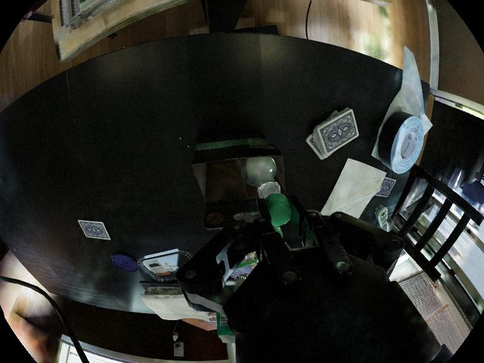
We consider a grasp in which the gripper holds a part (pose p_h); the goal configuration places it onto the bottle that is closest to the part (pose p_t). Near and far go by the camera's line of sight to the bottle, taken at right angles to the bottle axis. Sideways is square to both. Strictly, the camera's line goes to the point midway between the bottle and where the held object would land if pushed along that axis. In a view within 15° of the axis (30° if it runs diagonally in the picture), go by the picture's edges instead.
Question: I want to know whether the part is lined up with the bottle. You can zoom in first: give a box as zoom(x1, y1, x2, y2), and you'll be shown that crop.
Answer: zoom(210, 150, 310, 250)
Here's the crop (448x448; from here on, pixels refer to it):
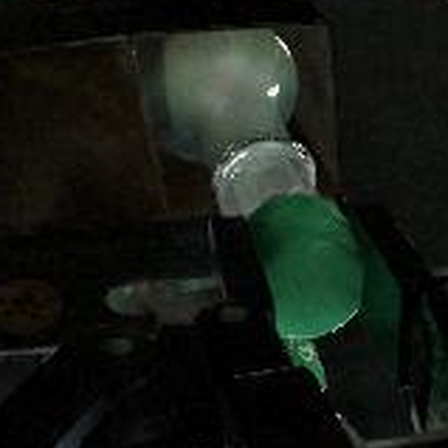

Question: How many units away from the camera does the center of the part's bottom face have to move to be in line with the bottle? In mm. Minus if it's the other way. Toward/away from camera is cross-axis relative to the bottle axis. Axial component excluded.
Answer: 4.1

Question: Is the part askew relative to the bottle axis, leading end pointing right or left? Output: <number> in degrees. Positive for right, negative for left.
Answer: 4

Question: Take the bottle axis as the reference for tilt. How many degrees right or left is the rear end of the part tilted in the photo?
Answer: 4° left.

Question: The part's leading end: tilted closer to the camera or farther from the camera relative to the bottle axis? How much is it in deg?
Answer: farther, 7°
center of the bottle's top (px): (282,223)
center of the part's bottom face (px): (293,243)
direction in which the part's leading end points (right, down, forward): [-0.03, -0.43, 0.90]
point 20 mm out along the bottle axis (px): (308,277)
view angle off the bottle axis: 40°
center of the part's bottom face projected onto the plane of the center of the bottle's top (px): (277,210)
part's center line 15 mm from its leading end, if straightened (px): (313,287)
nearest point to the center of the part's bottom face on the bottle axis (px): (298,256)
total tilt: 8°
